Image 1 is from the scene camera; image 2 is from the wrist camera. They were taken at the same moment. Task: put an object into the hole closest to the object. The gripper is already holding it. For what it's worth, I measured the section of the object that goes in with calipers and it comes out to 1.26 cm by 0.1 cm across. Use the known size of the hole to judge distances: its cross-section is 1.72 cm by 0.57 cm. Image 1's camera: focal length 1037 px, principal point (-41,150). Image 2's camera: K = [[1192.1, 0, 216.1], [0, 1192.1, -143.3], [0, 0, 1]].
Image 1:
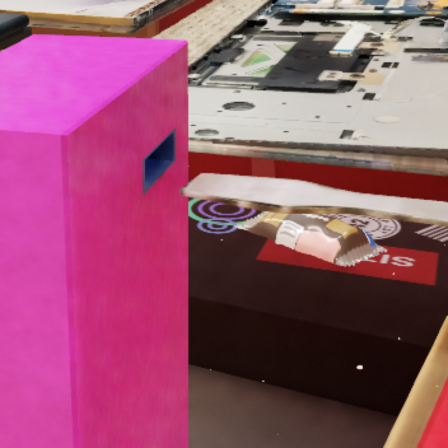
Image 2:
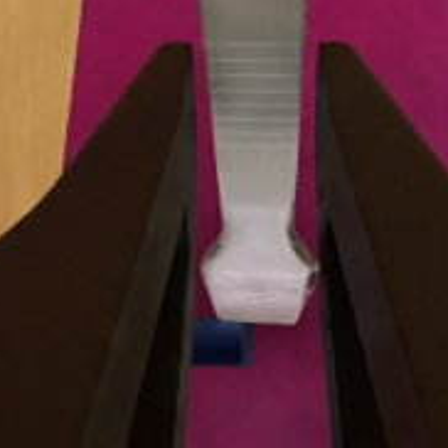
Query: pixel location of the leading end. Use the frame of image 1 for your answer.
(186,183)

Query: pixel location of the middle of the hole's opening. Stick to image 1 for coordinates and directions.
(160,160)

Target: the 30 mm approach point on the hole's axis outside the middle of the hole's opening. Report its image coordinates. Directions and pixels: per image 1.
(335,176)

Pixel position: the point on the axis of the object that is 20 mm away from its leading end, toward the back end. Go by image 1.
(310,197)

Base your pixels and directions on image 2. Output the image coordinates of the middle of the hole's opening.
(178,341)

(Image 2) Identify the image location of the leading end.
(258,321)

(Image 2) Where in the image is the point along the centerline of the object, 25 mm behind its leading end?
(256,236)

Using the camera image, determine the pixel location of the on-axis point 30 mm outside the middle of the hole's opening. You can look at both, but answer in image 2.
(163,248)

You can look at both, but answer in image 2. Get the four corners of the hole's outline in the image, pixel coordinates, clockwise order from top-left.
(116,319), (243,320), (243,363), (113,362)

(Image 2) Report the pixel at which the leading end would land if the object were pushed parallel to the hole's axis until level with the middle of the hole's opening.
(259,342)

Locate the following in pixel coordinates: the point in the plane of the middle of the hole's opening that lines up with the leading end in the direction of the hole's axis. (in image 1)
(141,179)

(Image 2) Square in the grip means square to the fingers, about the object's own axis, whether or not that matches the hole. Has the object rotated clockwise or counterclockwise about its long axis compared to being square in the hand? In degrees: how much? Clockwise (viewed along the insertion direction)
1.3 deg clockwise

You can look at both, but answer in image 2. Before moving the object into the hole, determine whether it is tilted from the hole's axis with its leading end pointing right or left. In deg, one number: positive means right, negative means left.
-0.1

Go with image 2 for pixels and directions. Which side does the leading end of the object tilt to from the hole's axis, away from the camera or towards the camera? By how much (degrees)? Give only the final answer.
0.8 deg towards

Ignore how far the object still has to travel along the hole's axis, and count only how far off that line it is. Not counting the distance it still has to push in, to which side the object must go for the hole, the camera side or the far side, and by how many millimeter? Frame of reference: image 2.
To the far side, 1.4 mm.

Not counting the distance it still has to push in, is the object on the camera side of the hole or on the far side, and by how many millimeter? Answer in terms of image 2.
On the camera side, 1.4 mm.

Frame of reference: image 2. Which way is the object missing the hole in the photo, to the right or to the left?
It's missing it to the right.

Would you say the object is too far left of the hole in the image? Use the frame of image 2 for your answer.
No

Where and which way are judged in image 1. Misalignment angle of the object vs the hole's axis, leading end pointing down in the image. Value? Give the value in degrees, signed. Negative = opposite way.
-0.8
